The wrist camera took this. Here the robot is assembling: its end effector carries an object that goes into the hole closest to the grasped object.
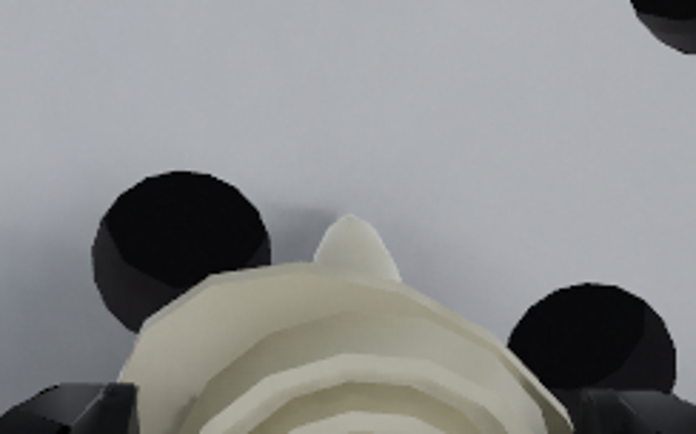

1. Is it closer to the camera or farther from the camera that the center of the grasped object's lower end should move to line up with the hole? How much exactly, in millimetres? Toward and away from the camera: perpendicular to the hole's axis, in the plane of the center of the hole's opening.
farther, 3 mm
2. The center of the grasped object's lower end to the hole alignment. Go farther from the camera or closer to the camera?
farther
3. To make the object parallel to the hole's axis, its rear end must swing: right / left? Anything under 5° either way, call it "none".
none
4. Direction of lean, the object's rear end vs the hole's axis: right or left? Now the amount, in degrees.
left, 1°
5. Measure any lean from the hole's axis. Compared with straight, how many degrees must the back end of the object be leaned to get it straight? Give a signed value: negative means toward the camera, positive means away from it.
-5°
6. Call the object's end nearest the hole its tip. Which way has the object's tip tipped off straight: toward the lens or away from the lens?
Toward the lens, by 5°.
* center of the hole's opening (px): [182, 258]
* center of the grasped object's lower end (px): [349, 212]
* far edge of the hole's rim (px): [182, 346]
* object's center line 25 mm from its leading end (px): [358, 407]
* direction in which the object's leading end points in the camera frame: [-0.05, -0.19, 0.98]
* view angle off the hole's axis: 16°
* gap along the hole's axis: 2 mm
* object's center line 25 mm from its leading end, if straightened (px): [368, 358]
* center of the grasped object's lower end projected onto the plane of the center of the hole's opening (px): [347, 201]
